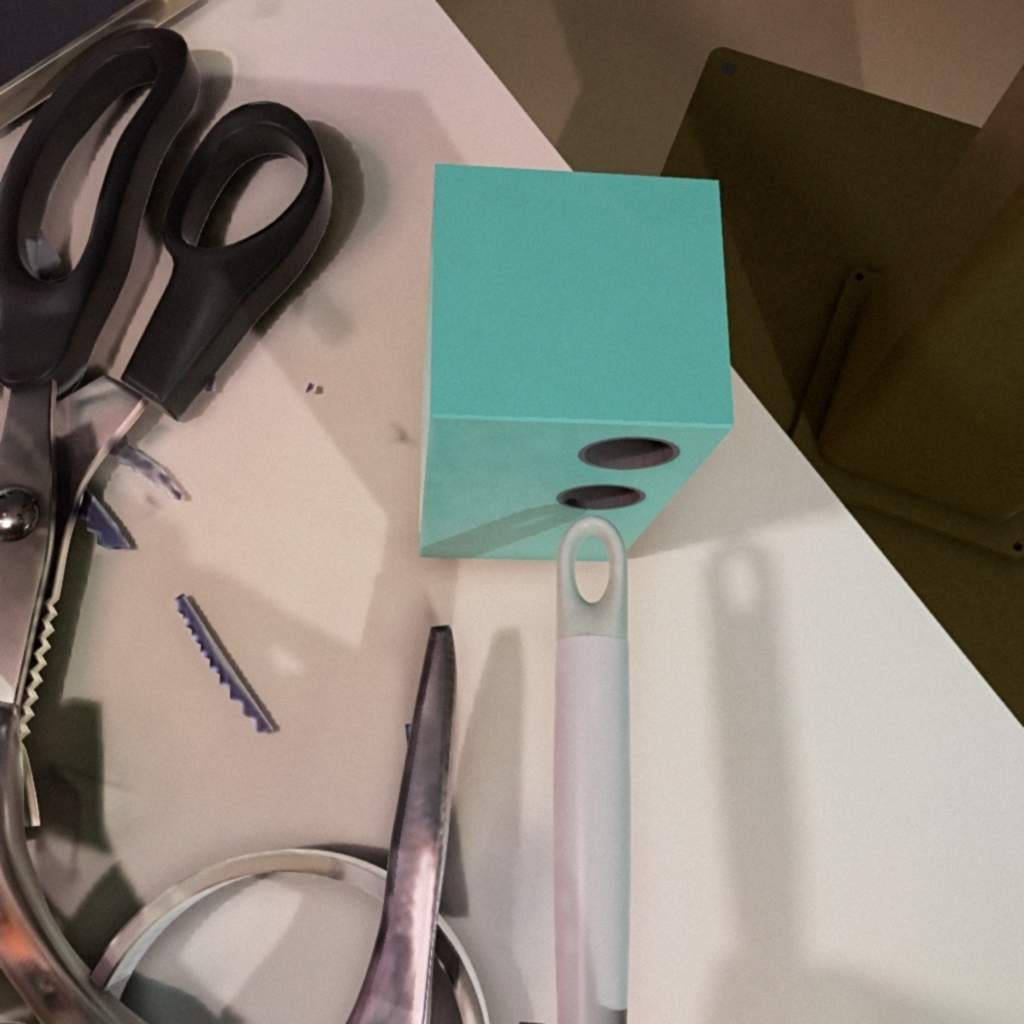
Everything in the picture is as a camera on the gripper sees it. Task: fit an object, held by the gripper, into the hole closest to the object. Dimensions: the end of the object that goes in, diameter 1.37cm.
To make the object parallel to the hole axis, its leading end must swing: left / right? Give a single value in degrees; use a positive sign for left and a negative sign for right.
1
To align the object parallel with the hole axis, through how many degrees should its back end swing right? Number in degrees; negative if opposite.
1
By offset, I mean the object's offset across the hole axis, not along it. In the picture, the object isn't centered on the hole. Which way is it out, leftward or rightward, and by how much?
Leftward, 1.8 mm
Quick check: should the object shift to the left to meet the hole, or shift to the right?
It should shift to the right.
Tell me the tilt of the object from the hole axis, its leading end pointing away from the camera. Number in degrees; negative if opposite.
4
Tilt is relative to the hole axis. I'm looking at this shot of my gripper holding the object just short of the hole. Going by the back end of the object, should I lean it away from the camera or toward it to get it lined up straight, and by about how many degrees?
Away from the camera, 4°
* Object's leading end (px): x=592, y=517
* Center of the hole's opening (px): x=600, y=497
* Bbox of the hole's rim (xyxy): [561, 485, 641, 508]
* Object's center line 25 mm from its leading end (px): x=592, y=644
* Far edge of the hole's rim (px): x=601, y=508
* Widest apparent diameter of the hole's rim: 80 px
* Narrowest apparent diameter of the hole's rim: 23 px
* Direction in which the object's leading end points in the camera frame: [0.02, -0.94, 0.33]
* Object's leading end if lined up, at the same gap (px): x=601, y=516
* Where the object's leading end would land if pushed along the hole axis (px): x=591, y=498
